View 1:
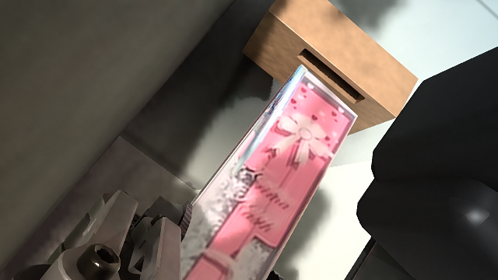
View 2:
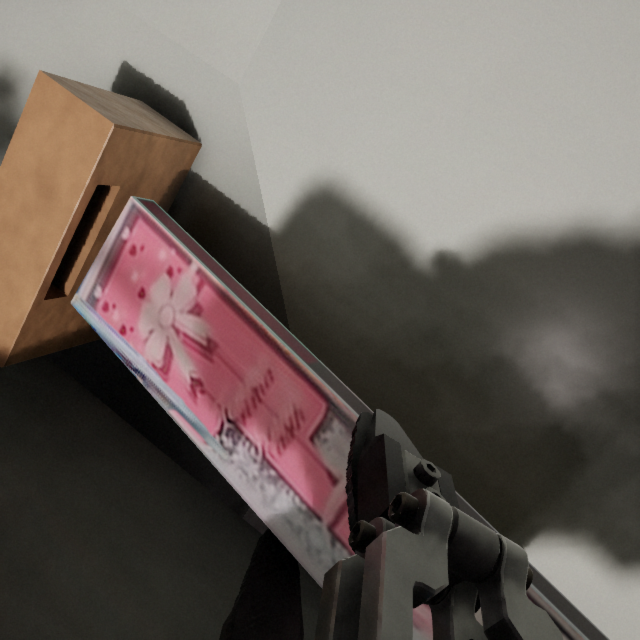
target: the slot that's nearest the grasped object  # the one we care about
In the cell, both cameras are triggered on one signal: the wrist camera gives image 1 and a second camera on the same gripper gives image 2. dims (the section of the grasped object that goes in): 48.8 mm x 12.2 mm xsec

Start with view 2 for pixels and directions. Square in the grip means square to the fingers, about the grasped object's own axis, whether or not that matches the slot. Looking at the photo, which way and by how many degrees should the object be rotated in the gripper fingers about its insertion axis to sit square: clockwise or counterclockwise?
counterclockwise, 2°
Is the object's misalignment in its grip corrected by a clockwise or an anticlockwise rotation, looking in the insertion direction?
Anticlockwise
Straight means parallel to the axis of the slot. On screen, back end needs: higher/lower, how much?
Higher, 7°
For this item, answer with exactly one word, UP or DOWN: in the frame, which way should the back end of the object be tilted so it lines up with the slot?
UP
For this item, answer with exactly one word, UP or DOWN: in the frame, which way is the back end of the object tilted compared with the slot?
DOWN
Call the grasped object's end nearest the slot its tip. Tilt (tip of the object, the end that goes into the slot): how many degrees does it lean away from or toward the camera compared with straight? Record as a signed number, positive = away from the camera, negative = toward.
8°
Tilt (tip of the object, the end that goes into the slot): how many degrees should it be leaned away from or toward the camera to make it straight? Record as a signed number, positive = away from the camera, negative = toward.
-8°
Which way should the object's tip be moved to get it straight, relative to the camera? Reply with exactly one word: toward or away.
toward
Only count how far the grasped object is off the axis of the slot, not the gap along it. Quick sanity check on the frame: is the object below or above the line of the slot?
Above
